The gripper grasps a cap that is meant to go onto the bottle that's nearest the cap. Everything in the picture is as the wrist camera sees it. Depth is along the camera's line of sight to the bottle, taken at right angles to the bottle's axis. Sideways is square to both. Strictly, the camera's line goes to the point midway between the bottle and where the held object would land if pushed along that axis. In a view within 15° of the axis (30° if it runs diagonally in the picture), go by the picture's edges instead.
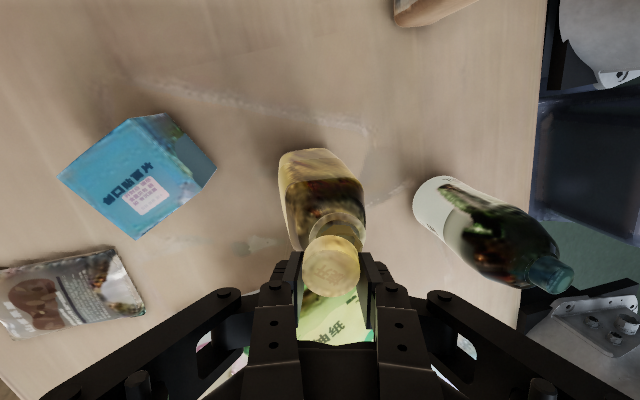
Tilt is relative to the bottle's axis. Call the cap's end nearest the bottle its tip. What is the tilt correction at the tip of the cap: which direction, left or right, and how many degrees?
Left, 9°
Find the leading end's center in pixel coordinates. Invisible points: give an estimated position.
[330, 258]
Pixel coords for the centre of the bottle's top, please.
[342, 251]
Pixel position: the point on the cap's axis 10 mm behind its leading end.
[331, 269]
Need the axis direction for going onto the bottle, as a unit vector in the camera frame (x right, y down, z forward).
[-0.16, -0.35, 0.92]
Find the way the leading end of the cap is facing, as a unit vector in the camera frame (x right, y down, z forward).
[-0.01, -0.36, 0.93]
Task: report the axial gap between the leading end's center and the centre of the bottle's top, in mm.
5.7 mm
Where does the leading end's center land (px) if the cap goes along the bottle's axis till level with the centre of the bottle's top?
[328, 252]
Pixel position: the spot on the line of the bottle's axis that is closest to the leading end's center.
[344, 256]
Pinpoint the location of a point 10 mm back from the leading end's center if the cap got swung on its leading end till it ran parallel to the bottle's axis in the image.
[334, 268]
